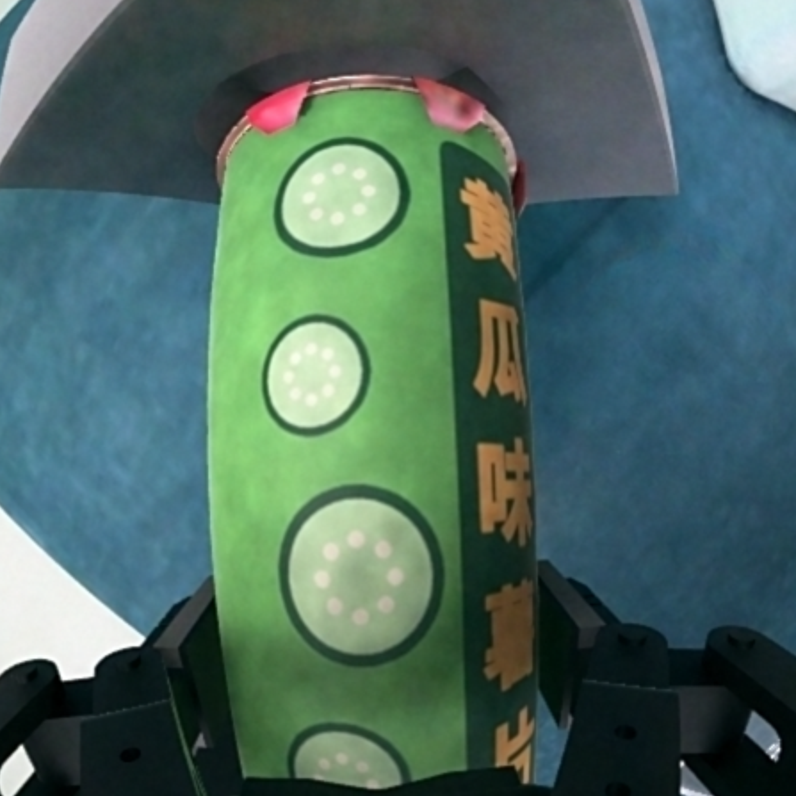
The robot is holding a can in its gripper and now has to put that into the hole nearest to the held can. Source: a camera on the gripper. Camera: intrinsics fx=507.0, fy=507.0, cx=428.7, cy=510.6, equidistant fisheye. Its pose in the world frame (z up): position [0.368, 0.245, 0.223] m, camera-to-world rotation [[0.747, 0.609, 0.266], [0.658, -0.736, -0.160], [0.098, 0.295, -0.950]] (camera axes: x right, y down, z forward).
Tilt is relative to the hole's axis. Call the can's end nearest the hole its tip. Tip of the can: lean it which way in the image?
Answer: Left
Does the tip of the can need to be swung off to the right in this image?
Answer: No.
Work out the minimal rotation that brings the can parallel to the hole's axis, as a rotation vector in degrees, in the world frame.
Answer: [11, 11, 2]
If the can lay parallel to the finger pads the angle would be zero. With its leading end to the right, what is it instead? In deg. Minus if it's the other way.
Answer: 0
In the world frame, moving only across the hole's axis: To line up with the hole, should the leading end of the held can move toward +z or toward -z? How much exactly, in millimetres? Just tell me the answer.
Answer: +z, 3.5 mm
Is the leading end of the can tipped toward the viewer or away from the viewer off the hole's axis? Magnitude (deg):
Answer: away, 15 degrees
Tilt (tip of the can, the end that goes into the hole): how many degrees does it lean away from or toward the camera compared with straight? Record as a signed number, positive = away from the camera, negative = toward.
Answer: 15°
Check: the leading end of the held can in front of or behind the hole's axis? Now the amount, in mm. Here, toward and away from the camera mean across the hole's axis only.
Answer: behind, 3.5 mm
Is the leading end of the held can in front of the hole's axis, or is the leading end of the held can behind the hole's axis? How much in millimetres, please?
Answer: behind, 3.5 mm
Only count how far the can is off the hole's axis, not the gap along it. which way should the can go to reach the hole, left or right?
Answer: left
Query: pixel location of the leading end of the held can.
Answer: [370, 174]
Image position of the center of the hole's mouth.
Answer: [352, 126]
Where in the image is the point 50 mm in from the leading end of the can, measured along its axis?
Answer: [373, 376]
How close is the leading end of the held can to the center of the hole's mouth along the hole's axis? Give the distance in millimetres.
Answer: 11.9 mm
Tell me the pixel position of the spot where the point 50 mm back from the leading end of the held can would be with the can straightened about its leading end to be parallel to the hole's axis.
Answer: [380, 382]
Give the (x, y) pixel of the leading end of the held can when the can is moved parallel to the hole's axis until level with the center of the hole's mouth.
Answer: [369, 131]
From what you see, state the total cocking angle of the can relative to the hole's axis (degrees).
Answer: 15 degrees
